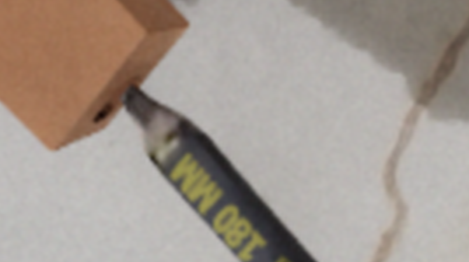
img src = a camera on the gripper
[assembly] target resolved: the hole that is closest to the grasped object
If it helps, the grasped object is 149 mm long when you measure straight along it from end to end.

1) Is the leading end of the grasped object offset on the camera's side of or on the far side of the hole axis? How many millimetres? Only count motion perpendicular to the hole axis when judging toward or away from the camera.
Hard to tell from this view: somewhere between 15.0 mm to the camera's side and 0.0 mm. I'd look again from closer, or from another side.

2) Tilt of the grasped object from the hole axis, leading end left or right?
Right

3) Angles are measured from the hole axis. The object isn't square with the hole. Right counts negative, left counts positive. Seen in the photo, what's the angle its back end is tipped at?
2°
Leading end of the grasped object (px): (126, 91)
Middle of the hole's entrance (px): (115, 100)
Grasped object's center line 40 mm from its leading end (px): (250, 230)
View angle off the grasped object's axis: 74°
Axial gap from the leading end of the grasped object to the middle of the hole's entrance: 0.9 mm
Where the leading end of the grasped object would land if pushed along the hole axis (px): (123, 88)
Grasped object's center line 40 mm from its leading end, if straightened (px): (254, 225)
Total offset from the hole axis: 4.2 mm
